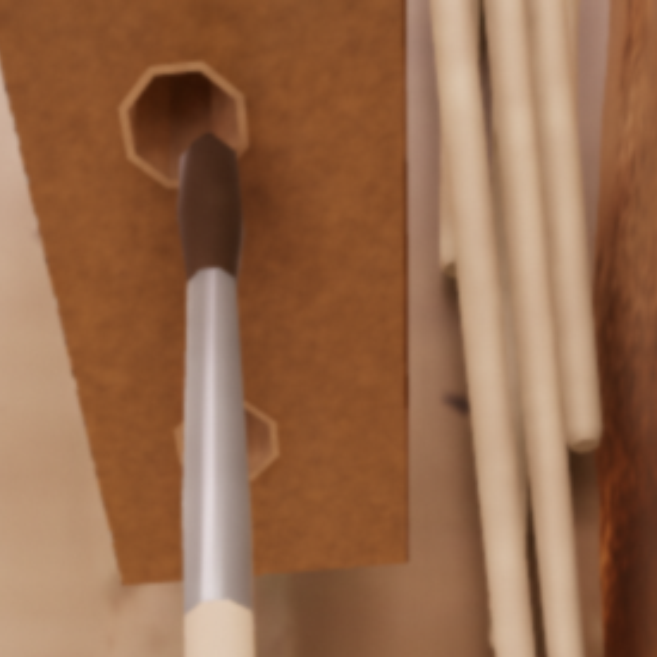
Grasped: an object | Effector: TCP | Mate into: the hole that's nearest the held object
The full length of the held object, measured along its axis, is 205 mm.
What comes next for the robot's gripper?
Tilt the object's rear end 4.9 degrees toward the viewer, pivoting on its leading end. Move the object 2 mm to the left. Then slide it straight in.
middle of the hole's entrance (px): (184, 127)
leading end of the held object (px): (209, 130)
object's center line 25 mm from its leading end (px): (214, 350)
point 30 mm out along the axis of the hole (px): (187, 367)
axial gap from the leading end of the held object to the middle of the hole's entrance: 1 mm
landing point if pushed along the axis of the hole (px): (208, 120)
